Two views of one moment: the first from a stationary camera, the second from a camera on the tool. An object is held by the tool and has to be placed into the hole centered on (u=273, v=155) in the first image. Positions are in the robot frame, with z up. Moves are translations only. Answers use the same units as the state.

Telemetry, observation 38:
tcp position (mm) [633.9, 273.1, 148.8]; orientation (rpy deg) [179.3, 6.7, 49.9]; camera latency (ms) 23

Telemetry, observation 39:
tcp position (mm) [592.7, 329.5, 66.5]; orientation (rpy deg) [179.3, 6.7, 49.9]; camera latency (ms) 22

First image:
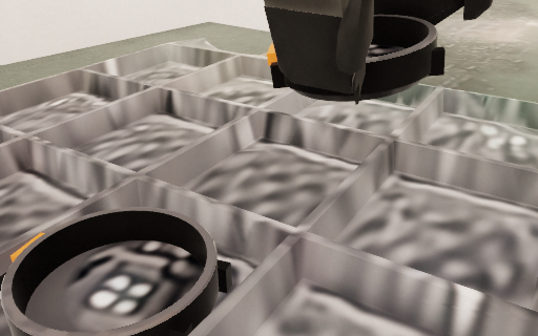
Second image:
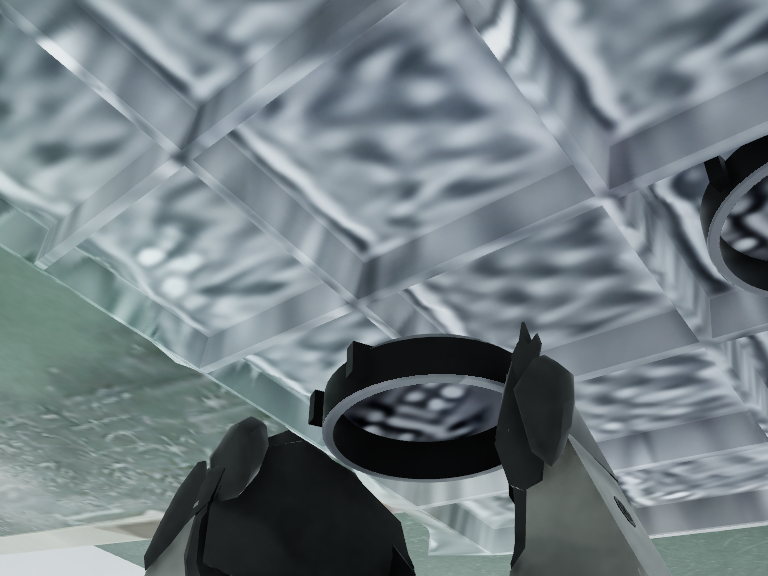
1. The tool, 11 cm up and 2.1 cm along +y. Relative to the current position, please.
[0.0, 21.0, 110.0]
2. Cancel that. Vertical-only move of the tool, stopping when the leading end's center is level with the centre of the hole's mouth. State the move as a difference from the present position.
[0.0, 0.0, -28.4]
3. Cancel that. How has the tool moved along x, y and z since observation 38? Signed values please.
[-41.2, 56.4, -82.3]
